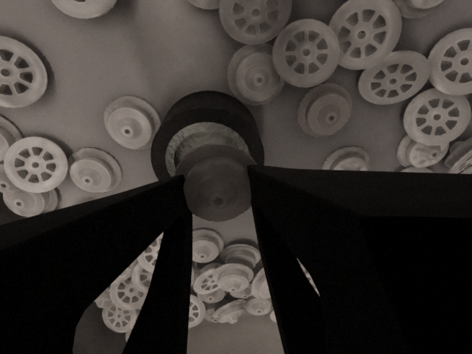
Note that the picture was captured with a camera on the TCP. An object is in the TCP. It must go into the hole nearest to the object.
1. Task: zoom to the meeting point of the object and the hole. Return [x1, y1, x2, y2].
[140, 30, 360, 250]
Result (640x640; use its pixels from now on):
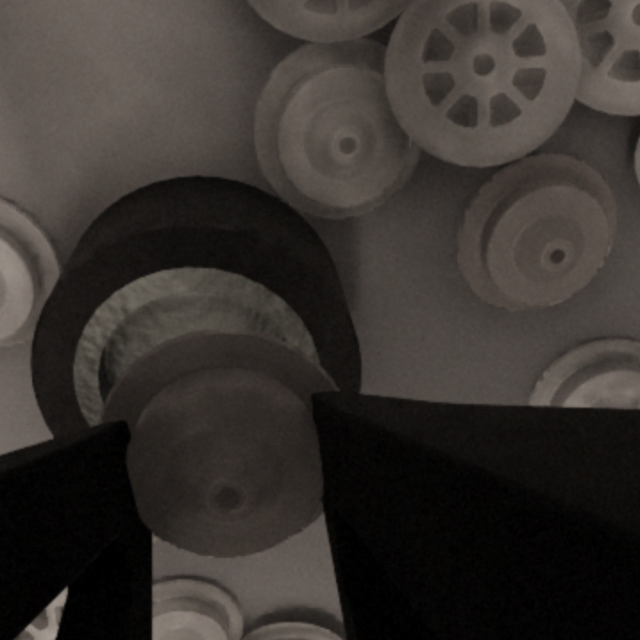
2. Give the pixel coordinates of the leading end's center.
(226, 444)
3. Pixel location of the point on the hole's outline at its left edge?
(97, 378)
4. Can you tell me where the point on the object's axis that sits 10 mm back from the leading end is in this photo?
(227, 490)
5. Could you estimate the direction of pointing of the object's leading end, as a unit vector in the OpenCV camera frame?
[-0.07, -0.45, 0.89]
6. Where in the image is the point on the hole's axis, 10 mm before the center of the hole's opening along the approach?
(195, 418)
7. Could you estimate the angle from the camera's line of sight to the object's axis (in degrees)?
28 degrees
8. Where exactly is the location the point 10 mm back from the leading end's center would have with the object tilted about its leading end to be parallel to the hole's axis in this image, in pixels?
(224, 498)
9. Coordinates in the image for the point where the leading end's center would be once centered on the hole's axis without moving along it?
(186, 521)
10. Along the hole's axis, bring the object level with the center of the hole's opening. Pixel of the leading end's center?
(228, 320)
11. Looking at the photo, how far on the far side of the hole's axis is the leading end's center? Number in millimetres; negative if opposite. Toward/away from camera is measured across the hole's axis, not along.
-11.3
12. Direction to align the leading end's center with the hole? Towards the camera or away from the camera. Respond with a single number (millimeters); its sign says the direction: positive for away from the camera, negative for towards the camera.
11.3
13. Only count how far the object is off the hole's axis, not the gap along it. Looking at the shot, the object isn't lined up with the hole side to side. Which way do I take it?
Left
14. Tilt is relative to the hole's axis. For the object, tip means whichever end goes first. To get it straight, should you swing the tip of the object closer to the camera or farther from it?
closer
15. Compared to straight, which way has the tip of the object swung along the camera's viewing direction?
Away from the camera
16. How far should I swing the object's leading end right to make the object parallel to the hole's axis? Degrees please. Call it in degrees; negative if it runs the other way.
1
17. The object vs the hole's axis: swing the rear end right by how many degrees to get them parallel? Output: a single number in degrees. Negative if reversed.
-1
